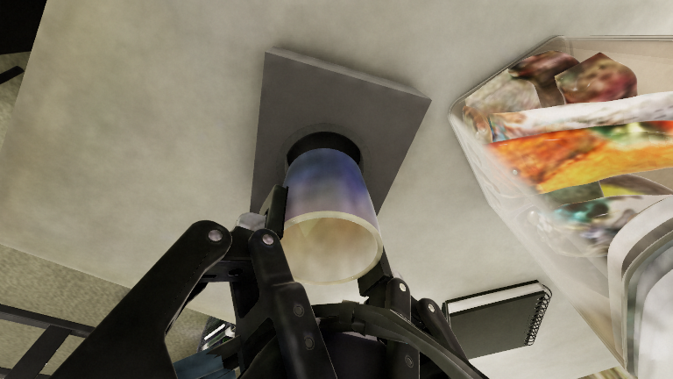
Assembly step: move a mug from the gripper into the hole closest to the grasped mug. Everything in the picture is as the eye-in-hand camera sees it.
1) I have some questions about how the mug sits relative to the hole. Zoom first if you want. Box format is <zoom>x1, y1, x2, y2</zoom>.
<zoom>210, 120, 440, 350</zoom>
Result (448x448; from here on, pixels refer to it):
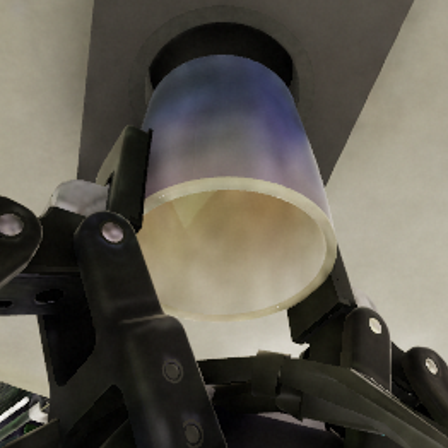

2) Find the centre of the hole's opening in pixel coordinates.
(223, 95)

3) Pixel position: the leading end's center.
(222, 115)

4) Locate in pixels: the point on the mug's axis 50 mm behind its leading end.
(224, 216)

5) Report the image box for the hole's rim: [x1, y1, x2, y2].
[144, 22, 299, 157]

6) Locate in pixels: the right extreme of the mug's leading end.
(292, 112)

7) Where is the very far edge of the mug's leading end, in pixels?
(225, 167)

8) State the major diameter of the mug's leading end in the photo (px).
142 px

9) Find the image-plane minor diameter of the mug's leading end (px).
114 px

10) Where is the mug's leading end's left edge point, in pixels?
(151, 118)

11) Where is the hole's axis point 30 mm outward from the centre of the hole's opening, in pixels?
(226, 142)

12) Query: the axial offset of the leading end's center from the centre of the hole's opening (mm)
6.3 mm

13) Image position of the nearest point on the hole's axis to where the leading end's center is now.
(223, 104)

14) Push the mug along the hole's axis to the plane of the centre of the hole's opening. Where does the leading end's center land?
(221, 106)

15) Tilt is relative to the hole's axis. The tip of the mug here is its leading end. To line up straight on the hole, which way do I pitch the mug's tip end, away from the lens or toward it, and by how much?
Away from the lens, 3.7°

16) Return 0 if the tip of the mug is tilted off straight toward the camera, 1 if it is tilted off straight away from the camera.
0

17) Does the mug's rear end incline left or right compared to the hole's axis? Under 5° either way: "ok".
ok

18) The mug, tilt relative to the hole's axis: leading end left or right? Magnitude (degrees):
Right, 1.3°

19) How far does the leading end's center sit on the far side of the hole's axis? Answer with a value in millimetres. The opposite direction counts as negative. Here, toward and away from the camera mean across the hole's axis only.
4.9

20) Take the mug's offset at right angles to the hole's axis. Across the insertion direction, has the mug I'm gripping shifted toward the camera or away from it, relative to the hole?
It has shifted away from the camera.
